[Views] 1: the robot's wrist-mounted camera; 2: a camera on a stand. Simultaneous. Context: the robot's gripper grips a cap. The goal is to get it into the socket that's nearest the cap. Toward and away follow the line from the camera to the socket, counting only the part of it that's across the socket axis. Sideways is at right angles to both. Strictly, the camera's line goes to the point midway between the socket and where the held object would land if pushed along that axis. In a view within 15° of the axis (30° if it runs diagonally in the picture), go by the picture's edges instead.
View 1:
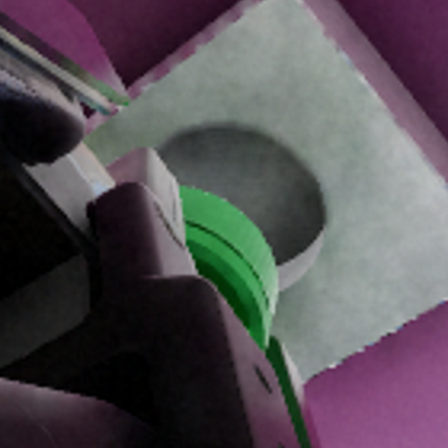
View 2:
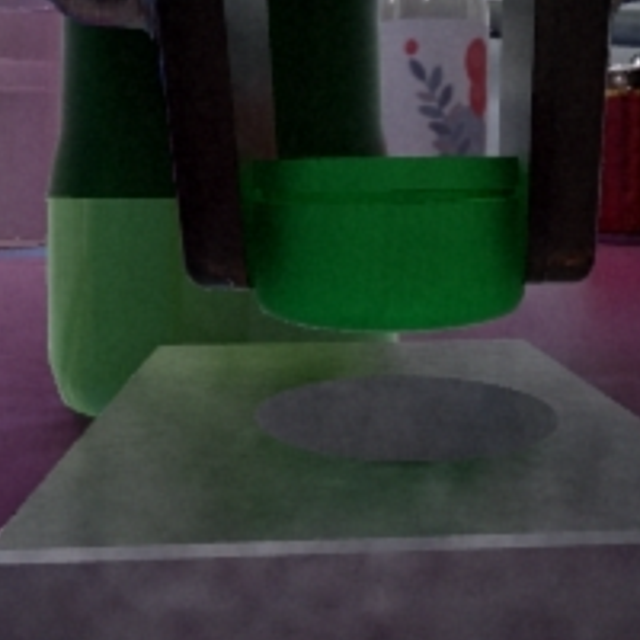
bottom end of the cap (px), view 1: (180, 270)
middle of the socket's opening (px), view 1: (226, 215)
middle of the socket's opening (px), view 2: (404, 410)
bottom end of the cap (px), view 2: (388, 309)
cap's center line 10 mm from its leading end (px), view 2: (386, 218)
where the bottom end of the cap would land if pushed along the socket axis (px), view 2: (388, 392)
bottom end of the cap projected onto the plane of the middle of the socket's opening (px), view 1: (193, 242)

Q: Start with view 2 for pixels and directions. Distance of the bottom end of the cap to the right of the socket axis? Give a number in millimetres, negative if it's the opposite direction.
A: -2

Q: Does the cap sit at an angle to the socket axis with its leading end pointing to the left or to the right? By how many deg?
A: 0°

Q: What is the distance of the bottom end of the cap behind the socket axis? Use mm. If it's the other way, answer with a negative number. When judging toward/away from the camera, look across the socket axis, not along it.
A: 7

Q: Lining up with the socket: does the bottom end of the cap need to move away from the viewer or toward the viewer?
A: toward

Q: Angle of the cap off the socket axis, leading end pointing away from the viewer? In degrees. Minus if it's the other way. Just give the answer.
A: 1

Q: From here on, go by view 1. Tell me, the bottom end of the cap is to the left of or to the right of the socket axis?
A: left

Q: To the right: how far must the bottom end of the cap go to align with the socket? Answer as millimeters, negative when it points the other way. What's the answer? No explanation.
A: 3
